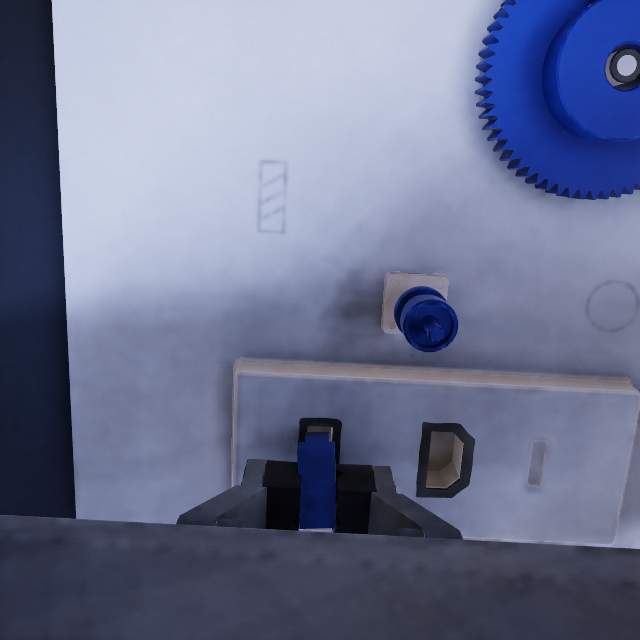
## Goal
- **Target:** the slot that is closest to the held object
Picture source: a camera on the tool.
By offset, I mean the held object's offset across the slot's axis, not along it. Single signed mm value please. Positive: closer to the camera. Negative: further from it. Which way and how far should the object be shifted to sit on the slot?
-0.7
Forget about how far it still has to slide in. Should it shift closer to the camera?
No
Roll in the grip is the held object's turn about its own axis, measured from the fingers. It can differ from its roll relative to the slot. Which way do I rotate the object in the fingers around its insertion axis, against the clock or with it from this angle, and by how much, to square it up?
With the clock, 5°
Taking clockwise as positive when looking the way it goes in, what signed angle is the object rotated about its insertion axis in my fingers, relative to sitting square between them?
-5°
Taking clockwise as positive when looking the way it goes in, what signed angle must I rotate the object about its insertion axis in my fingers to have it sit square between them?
5°
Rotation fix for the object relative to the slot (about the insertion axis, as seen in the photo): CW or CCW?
CW
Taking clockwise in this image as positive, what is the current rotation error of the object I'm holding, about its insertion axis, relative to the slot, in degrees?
-5°
